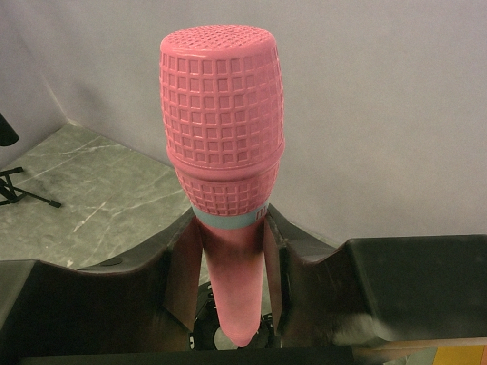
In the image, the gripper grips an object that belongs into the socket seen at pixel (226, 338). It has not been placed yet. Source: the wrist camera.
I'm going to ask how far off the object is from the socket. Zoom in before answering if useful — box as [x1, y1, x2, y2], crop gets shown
[200, 265, 300, 365]
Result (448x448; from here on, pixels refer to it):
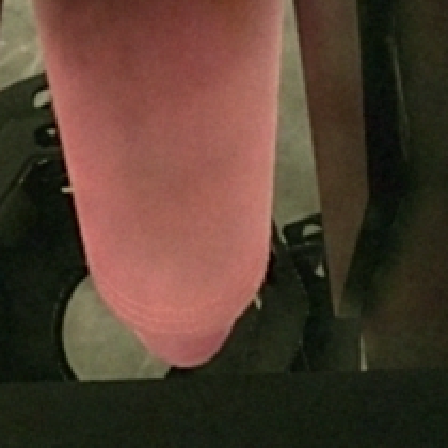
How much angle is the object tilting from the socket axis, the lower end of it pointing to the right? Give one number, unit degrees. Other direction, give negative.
1
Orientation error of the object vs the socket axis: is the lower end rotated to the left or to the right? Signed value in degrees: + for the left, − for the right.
-1
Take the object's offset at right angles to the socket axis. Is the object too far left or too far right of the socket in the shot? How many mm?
Right, 15.6 mm
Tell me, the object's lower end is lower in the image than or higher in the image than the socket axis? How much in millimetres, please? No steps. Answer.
4.7 mm lower
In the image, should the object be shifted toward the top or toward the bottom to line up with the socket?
Toward the top
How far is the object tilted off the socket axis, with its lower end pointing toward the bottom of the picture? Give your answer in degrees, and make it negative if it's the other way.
13
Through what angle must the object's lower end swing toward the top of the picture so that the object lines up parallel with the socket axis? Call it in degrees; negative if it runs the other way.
13
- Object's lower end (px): (184, 322)
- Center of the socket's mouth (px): (119, 327)
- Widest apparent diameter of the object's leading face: 93 px
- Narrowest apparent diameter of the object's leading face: 86 px
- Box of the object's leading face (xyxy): [141, 277, 227, 369]
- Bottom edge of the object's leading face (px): (184, 370)
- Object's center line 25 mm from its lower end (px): (180, 268)
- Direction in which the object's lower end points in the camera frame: [0.02, 0.76, 0.64]
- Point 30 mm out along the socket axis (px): (111, 308)
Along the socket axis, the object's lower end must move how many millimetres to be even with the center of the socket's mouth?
Can't tell exactly when looking along the axis: roughly 39 to 72 mm. A side view would help.
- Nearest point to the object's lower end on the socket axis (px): (106, 294)
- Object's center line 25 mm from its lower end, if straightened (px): (183, 303)
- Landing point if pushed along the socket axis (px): (186, 350)
